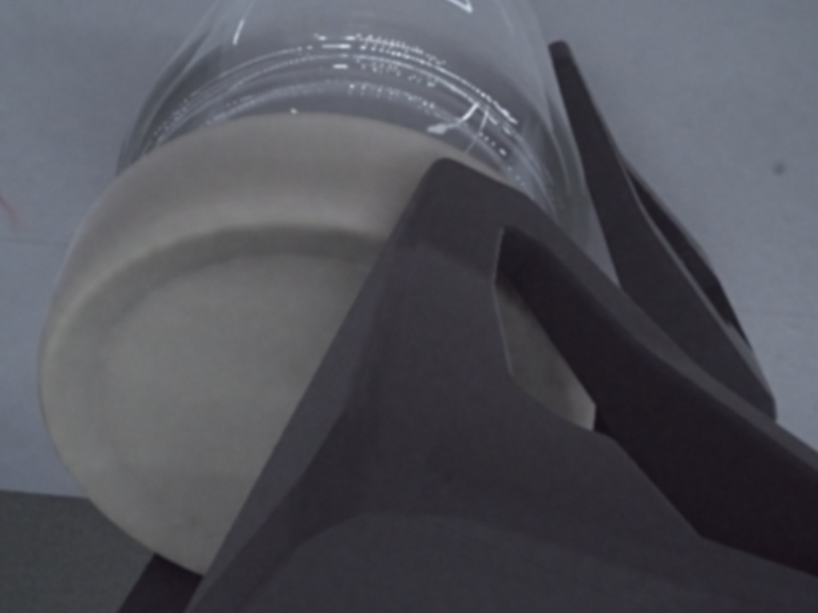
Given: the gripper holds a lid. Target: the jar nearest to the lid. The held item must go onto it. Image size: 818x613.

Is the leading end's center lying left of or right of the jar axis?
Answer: left
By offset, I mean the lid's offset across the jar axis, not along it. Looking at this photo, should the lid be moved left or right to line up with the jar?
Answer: It should be moved right.
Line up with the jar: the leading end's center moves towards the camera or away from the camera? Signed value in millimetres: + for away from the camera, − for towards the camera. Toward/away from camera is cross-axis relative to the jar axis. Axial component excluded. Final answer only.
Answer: -6.7
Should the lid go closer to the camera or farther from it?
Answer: Closer
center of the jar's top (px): (338, 303)
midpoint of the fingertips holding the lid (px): (319, 391)
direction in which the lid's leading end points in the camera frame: [0.09, -0.65, 0.75]
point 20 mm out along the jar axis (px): (325, 378)
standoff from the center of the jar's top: 5.6 mm
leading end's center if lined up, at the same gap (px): (334, 322)
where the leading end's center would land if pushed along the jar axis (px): (327, 335)
